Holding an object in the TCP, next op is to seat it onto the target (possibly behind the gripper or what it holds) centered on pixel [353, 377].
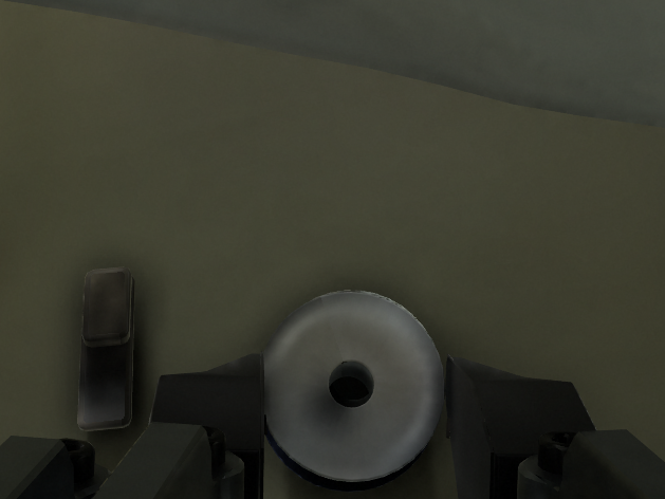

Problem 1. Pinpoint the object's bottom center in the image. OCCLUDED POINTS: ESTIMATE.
(347, 399)

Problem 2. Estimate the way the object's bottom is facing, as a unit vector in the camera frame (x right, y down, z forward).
[-0.01, 0.42, 0.91]

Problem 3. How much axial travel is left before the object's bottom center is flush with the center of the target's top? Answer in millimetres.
Can't tell exactly from nearly end-on: about 0 to 23 mm. A look from the side would help.

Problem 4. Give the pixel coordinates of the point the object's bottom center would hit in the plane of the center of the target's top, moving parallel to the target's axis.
(346, 401)

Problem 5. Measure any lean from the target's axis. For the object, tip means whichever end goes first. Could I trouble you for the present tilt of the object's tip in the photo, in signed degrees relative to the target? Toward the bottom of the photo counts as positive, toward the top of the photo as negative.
+1.8°

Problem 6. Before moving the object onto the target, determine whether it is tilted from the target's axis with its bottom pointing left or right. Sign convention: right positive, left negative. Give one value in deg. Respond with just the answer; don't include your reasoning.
+1.3

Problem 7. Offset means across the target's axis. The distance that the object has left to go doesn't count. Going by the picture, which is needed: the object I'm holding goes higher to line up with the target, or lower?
higher

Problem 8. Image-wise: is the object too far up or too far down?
Too far down

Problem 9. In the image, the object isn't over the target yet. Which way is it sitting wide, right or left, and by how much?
Left, 1.0 mm

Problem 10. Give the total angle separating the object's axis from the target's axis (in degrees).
2.2°
